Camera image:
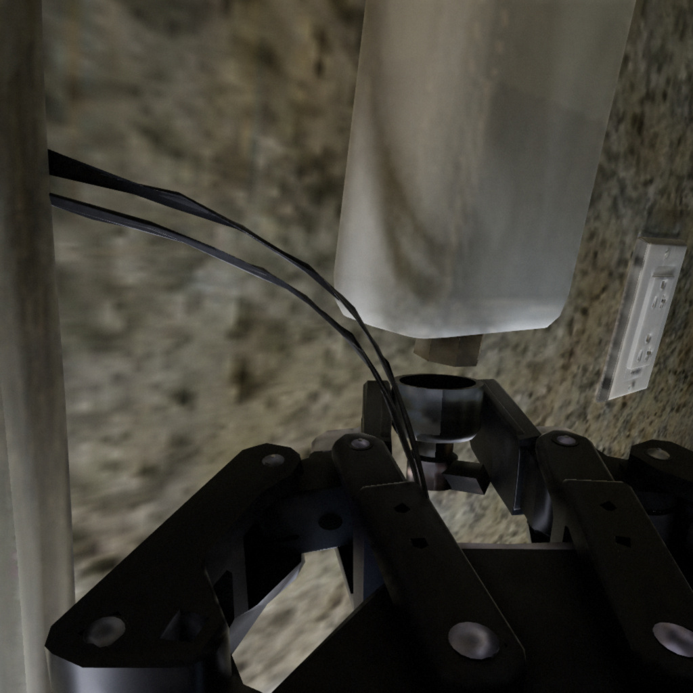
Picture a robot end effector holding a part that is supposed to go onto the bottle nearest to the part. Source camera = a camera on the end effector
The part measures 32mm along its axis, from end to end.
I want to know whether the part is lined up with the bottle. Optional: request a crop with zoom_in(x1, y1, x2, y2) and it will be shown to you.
zoom_in(330, 330, 550, 550)
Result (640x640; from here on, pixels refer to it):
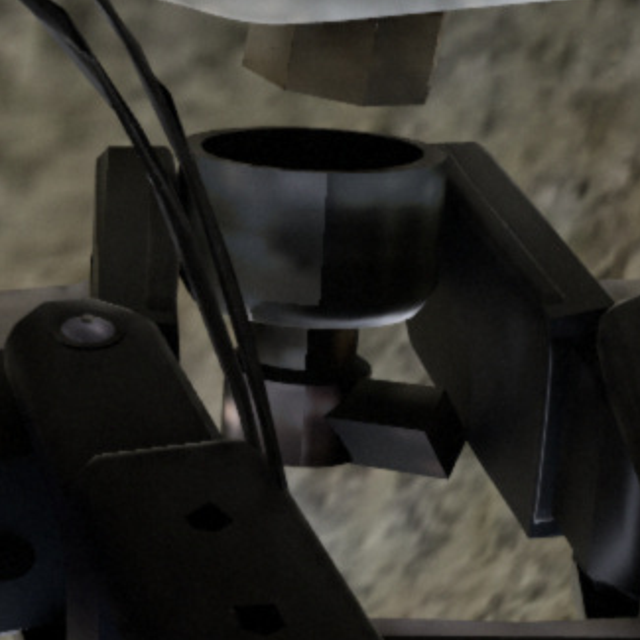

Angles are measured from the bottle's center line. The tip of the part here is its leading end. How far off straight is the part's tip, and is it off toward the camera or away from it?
5°, away from the camera

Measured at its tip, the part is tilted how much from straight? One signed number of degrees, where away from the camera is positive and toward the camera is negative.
+5°

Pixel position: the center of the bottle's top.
(338, 76)

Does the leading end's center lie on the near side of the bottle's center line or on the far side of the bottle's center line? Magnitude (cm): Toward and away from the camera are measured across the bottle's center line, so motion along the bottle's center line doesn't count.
1.16 cm to the near side

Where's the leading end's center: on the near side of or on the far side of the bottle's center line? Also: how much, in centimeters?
1.16 cm to the near side

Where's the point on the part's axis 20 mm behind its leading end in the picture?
(298, 341)

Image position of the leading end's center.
(311, 142)

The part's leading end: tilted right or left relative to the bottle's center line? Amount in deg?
6 degrees left

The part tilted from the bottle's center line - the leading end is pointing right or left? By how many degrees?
6 degrees left

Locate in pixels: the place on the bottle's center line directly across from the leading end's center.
(331, 112)

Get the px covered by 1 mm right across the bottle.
9.9

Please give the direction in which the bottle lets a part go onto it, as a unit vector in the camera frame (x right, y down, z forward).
[0.13, -0.95, -0.27]

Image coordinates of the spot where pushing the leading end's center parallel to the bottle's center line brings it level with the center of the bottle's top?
(318, 104)

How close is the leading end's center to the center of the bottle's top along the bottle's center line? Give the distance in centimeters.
0.39 cm

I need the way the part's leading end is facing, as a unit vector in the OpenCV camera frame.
[0.04, -0.99, -0.16]

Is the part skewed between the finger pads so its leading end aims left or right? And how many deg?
2 degrees right

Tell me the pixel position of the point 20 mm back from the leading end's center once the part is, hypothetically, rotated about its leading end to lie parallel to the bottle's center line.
(277, 331)

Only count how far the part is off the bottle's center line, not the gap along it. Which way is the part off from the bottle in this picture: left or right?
left

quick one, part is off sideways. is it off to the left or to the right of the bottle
to the left
